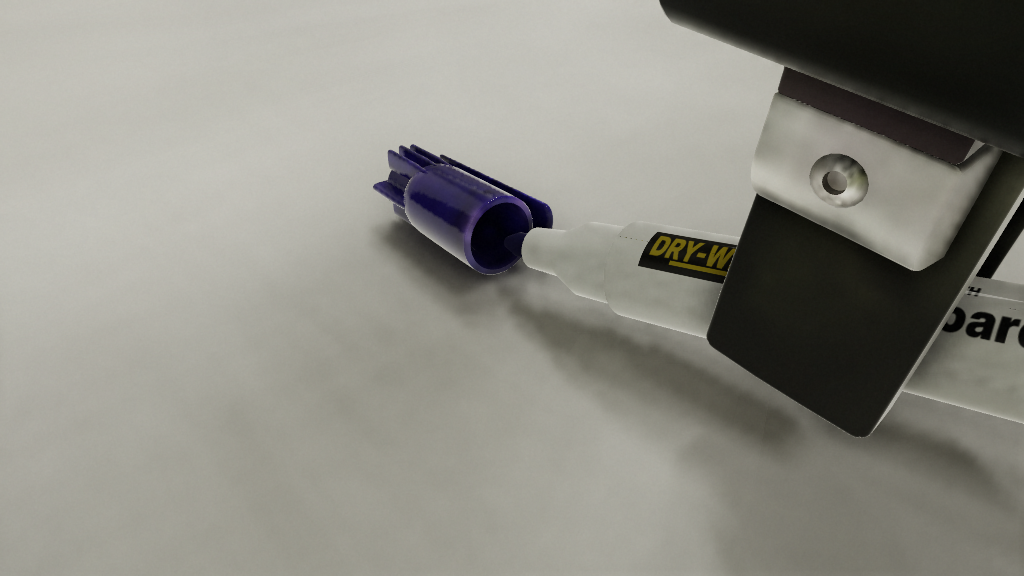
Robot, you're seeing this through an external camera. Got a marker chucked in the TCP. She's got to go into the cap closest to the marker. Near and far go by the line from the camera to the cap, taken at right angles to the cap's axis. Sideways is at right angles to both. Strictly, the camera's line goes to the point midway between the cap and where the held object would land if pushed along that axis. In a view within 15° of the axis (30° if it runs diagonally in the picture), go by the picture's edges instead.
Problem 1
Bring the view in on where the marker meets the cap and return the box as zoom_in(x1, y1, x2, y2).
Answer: zoom_in(390, 160, 590, 360)
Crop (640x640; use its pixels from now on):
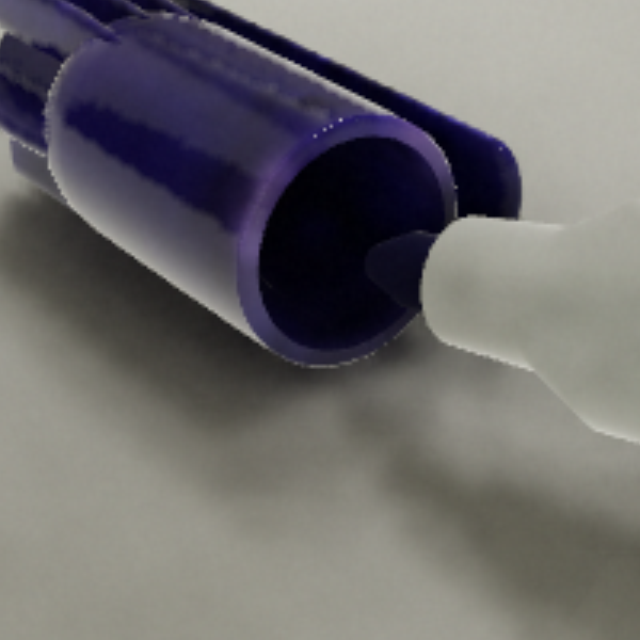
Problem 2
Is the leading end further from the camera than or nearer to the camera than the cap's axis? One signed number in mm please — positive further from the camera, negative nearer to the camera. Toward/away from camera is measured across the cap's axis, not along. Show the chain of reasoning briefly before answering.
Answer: Leading end at [370, 260], cap at [352, 244]
Gap along the axis ≈ 2.3 mm
Pushed straight in, it lands at [347, 246]
Its miss has a component of 3.5 px nearer to the camera
Scale that way ≈ 12.98 px/mm
Offset = 3.5 / 12.98 = 0.3 mm
Answer: -0.3
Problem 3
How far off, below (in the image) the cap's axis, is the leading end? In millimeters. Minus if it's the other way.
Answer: 0.3
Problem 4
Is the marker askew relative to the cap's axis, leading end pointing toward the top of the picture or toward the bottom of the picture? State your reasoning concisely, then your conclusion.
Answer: Leading end at [370, 260]
10 mm back along its center line: [500, 288]
If it were straight, that would be at [477, 322]
The difference has a component of 41.4 px toward the top of the picture
At about 18.47 px/mm, that's 41.4 / 18.47 = 2.2 mm
Its rear end leans asin(2.2 / 10) = 13° that way, so its leading end points toward the bottom of the picture
Answer: Down
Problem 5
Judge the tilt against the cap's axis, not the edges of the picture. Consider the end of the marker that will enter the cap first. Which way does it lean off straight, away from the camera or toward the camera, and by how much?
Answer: Toward the camera, 3°
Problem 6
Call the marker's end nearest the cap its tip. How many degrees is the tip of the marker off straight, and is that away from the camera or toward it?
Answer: 3°, toward the camera
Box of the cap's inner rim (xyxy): [257, 135, 443, 350]
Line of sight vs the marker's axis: 46 deg
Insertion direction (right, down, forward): [-0.58, -0.38, 0.72]
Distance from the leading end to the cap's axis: 0.4 mm
